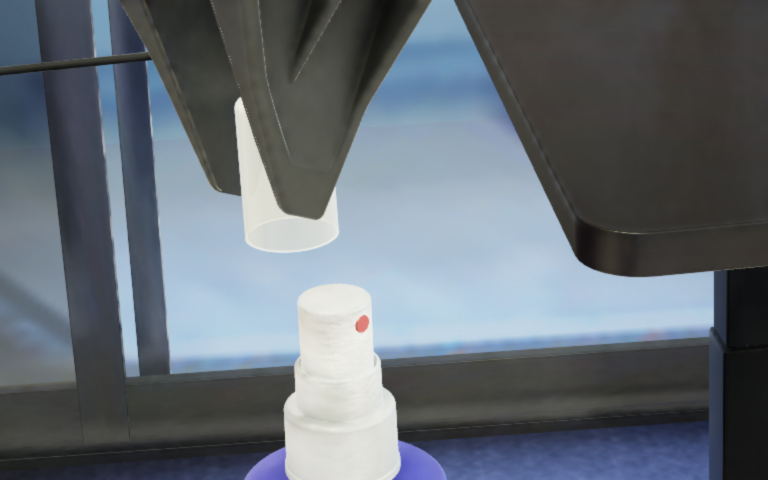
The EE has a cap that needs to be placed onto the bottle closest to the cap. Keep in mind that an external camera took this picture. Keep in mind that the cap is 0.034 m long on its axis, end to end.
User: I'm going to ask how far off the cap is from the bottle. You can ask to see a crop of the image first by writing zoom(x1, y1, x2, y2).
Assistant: zoom(200, 150, 440, 390)
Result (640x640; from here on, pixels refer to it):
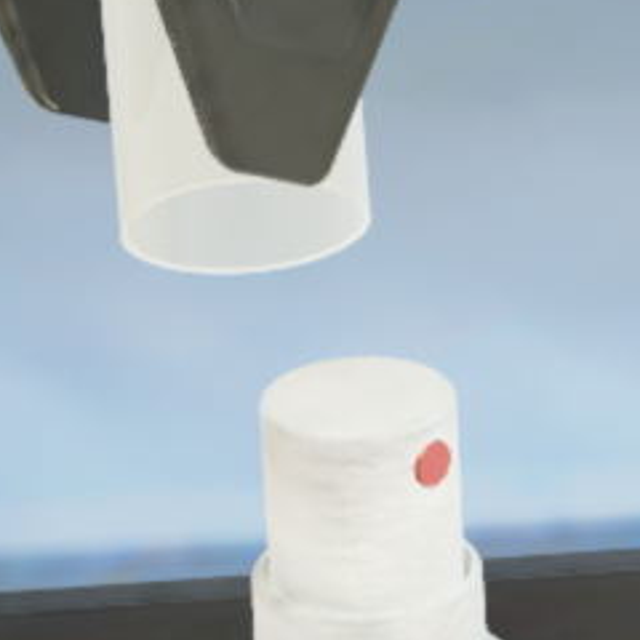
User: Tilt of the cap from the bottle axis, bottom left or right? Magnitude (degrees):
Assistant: right, 1°
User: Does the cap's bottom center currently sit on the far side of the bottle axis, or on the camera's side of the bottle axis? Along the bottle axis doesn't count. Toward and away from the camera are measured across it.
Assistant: far side
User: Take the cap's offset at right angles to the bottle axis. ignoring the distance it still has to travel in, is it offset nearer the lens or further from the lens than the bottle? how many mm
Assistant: further from the lens, 7.2 mm
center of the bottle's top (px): (357, 392)
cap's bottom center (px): (245, 225)
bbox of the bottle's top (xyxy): [260, 352, 455, 433]
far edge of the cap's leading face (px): (243, 179)
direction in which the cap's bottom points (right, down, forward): [0.06, 0.92, 0.38]
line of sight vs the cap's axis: 68°
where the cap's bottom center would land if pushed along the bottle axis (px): (255, 366)
